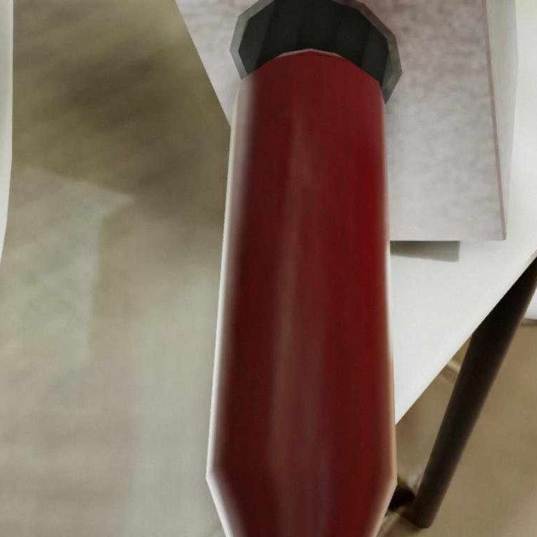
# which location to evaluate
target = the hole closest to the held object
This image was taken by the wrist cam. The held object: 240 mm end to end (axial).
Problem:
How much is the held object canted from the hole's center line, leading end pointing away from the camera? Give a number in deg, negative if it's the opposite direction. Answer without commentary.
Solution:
-6
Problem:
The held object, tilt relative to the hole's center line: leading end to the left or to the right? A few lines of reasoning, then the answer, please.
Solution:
Leading end at (309, 83)
50 mm back along its center line: (302, 436)
If it were straight, that would be at (222, 407)
The difference has a component of 87.2 px to the right
At about 9.13 px/mm, that's 87.2 / 9.13 = 9.6 mm
Its back end leans asin(9.6 / 50) = 11° that way, so its leading end points to the left
Answer: left
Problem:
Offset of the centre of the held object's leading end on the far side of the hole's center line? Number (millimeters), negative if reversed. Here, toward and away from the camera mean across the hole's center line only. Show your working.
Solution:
Leading end at (309, 83), hole at (314, 61)
Gap along the axis ≈ 1.6 mm
Pushed straight in, it lands at (311, 75)
Its miss has a component of 14.1 px further from the camera
Scale that way ≈ 5.41 px/mm
Offset = 14.1 / 5.41 = 2.6 mm
Answer: 2.6
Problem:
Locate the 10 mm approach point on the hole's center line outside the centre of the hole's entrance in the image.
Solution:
(300, 112)
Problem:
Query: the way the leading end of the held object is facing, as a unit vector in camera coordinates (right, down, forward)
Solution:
[0.04, -0.90, 0.44]
